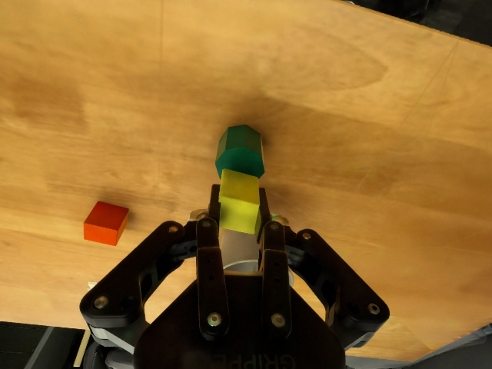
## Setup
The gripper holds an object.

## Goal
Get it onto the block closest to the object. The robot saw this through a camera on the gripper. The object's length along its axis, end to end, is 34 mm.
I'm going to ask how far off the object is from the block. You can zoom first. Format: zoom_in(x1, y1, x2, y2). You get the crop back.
zoom_in(170, 110, 300, 240)
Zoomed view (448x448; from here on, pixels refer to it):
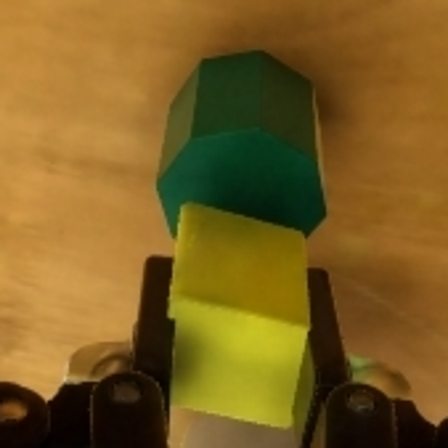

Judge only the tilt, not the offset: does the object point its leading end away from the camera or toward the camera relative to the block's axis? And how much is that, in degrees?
3.8° away

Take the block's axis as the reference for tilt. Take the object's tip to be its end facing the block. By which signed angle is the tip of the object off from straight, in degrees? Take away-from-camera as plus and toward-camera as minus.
+3.8°

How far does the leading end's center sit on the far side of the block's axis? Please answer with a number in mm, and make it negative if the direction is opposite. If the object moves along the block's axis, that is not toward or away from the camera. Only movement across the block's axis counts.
+11.8

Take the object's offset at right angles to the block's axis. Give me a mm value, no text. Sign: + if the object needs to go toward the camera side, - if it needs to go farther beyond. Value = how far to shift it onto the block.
11.8

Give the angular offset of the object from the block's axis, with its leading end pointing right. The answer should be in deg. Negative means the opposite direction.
-1.0

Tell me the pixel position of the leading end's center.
[238, 266]

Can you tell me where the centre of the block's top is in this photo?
[242, 202]

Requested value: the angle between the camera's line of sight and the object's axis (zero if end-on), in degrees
36.4

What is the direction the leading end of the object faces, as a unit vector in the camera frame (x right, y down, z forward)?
[-0.01, -0.59, 0.81]

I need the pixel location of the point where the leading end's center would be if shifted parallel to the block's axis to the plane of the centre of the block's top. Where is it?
[239, 242]

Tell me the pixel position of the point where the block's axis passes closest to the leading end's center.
[241, 225]

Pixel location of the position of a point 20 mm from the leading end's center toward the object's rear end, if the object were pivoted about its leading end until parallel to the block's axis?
[235, 326]
